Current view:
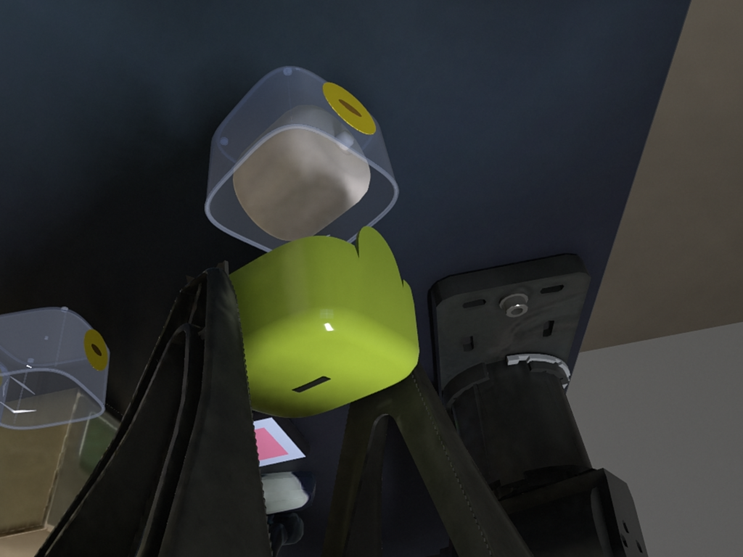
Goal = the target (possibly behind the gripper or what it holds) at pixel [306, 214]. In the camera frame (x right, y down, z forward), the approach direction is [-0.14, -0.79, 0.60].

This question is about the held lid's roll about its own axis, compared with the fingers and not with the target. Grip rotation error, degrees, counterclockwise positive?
-10°
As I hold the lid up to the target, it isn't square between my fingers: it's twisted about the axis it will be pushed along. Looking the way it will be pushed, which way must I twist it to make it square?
Counterclockwise
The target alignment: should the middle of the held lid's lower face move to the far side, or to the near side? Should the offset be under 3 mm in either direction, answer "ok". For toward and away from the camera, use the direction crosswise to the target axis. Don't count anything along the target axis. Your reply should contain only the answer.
far side
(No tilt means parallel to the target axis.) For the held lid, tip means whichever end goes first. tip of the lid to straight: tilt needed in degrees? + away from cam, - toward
+4°
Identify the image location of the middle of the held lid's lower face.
[301, 270]
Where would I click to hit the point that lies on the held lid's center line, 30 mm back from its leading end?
[310, 381]
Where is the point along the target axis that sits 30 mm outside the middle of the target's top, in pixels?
[315, 299]
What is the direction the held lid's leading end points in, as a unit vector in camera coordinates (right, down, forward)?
[-0.14, -0.83, 0.54]
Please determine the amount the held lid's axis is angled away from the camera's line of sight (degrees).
56°
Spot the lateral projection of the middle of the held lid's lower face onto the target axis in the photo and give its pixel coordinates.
[313, 284]
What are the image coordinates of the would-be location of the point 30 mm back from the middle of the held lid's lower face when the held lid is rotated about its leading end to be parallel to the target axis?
[310, 377]
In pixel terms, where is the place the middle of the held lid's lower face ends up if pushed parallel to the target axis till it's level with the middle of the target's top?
[294, 198]
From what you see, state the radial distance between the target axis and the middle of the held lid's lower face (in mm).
7.2 mm
